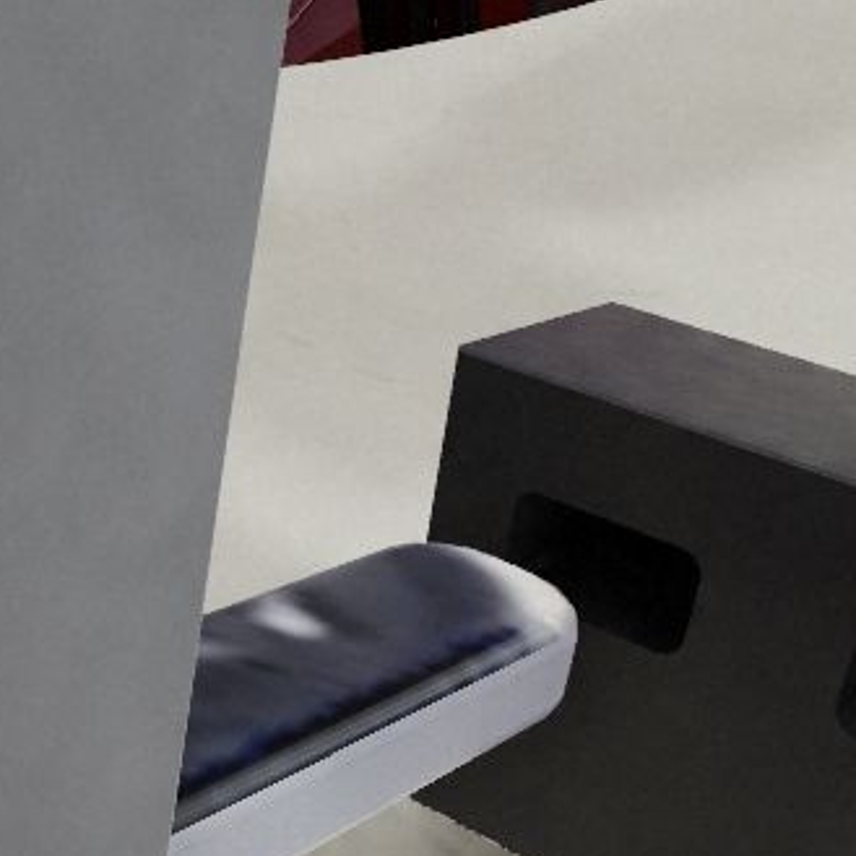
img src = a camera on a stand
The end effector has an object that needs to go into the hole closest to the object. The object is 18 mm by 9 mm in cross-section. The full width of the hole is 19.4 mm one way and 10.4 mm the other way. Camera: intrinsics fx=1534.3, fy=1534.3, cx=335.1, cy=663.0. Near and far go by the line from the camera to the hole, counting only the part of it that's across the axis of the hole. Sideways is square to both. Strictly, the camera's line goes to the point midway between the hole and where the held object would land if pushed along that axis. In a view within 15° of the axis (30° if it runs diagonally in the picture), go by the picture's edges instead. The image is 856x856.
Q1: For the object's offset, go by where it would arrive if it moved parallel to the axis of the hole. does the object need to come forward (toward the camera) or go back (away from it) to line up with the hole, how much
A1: back, 3.1 mm
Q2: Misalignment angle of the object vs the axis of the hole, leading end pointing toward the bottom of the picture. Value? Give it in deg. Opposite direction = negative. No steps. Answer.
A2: 2
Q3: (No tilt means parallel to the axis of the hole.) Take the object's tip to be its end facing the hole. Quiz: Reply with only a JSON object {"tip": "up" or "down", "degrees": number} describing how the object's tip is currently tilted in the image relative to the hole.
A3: {"tip": "down", "degrees": 2}
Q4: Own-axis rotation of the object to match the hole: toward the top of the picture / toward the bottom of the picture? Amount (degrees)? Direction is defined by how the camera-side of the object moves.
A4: up, 1°
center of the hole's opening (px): (597, 572)
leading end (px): (510, 610)
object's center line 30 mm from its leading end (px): (265, 722)
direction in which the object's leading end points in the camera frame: [0.63, -0.28, 0.73]
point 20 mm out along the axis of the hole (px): (476, 637)
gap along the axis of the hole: 18.4 mm
